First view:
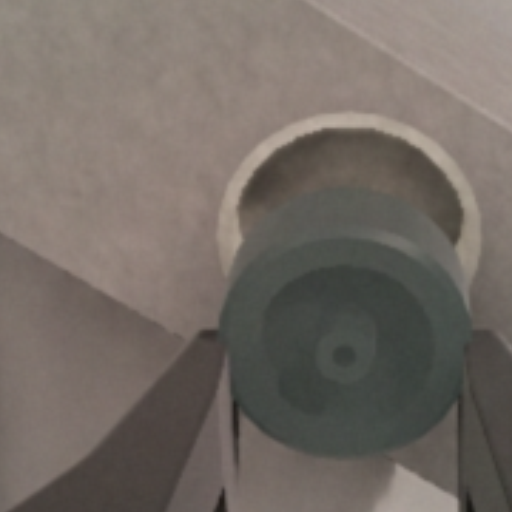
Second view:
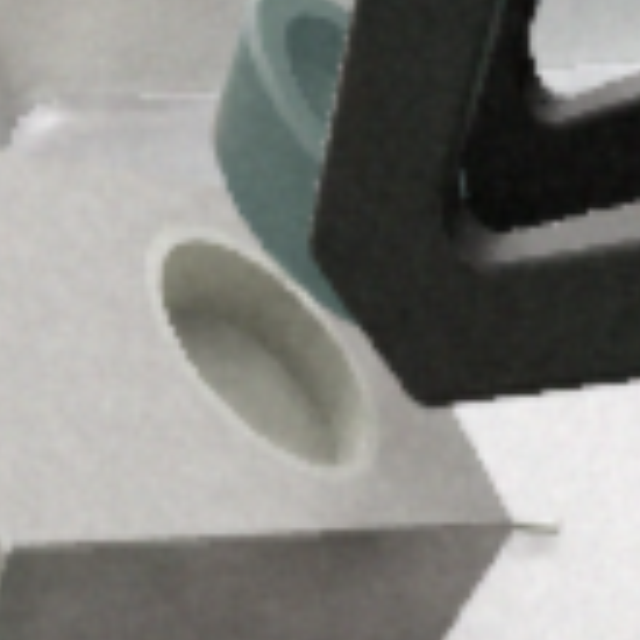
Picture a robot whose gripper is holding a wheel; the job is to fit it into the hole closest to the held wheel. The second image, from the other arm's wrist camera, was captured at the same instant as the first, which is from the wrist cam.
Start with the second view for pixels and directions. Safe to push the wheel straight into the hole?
Yes. It's lined up and straight, so push it straight in.
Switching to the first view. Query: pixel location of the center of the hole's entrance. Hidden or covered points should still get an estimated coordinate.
[349, 238]
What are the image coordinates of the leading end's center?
[346, 299]
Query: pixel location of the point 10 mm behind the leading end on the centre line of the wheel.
[344, 344]
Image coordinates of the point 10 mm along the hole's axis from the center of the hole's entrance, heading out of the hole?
[347, 280]
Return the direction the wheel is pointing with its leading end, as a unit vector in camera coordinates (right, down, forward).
[0.02, -0.42, 0.91]
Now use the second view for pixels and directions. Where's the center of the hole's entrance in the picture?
[269, 355]
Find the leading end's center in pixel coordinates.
[321, 226]
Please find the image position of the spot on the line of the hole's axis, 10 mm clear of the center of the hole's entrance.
[305, 267]
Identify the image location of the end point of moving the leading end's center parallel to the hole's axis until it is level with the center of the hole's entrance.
[269, 355]
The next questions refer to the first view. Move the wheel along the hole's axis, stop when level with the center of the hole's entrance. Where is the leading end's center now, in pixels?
[349, 238]
